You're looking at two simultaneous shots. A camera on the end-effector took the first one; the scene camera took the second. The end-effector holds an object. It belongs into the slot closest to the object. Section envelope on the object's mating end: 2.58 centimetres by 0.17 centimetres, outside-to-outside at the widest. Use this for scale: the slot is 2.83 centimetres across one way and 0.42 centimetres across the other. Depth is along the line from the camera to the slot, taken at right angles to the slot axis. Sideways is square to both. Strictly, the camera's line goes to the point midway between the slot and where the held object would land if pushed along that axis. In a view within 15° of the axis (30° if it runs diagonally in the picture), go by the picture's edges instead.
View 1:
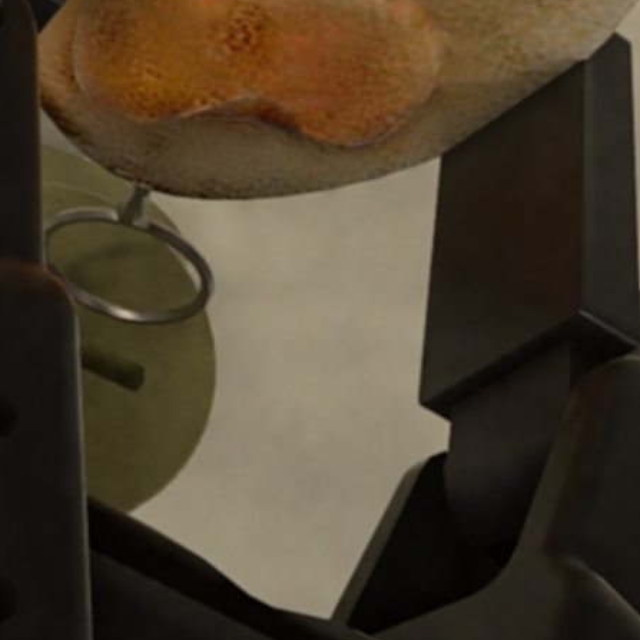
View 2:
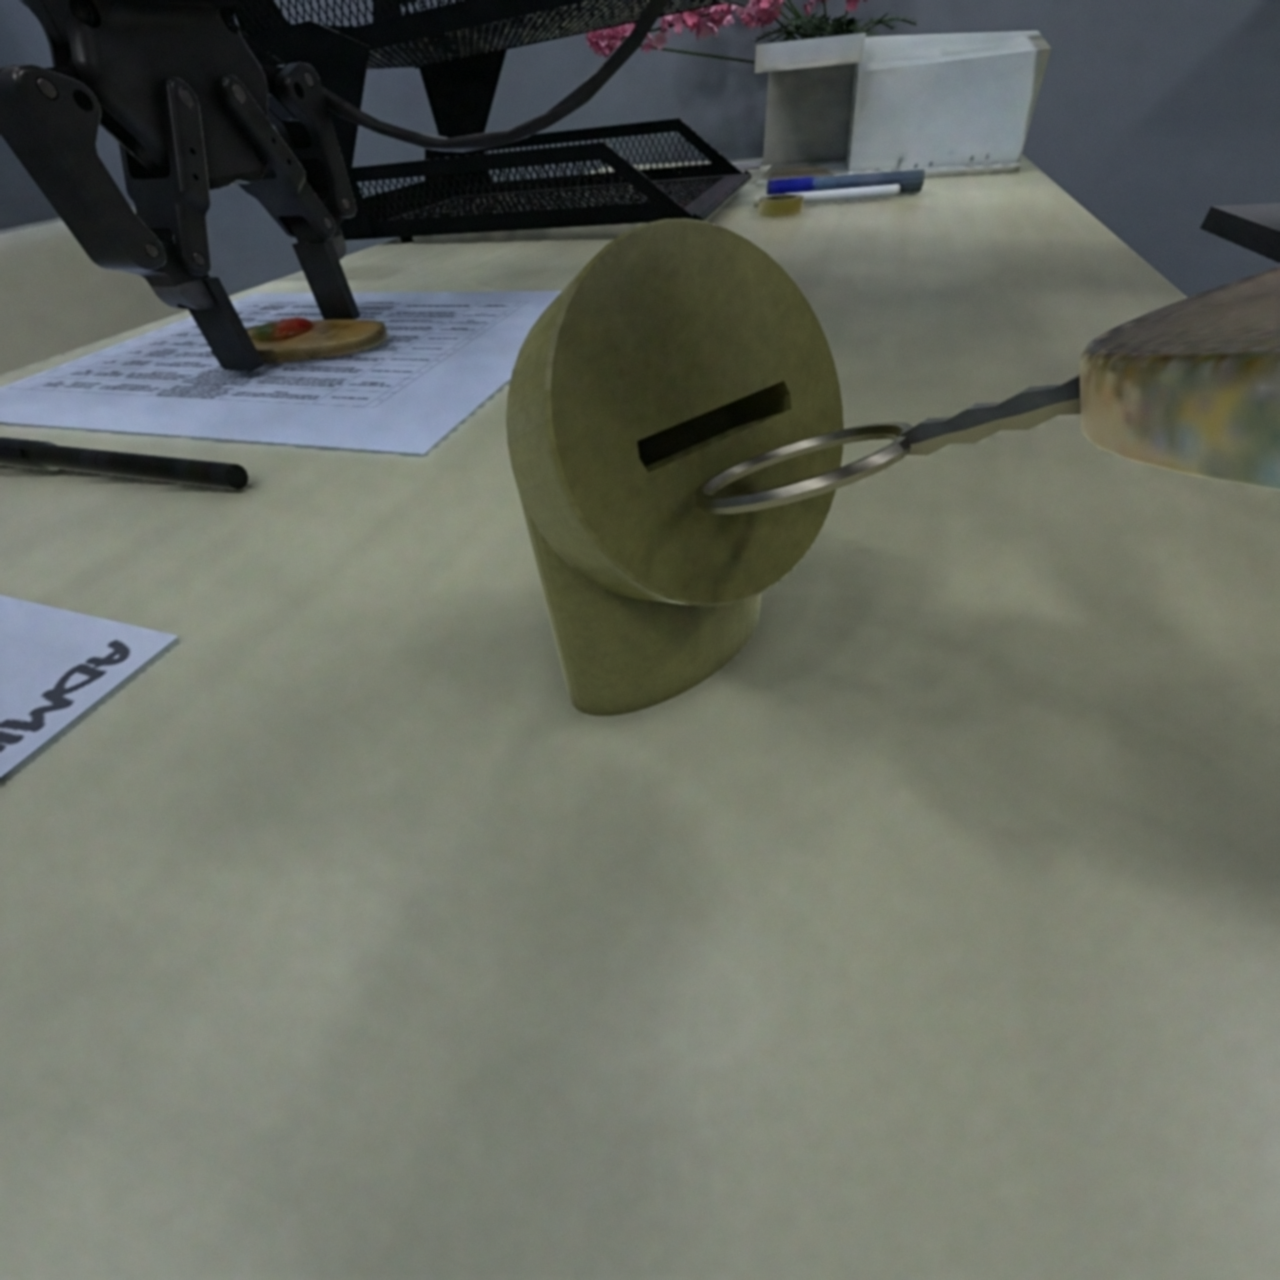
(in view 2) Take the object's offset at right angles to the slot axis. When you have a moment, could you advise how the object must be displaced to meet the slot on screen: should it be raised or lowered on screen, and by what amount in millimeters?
Raised, 7 mm
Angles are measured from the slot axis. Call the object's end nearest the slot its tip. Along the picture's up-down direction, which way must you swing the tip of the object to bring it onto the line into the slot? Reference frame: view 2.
Downward
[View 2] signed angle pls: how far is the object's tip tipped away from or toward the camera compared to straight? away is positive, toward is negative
+2°
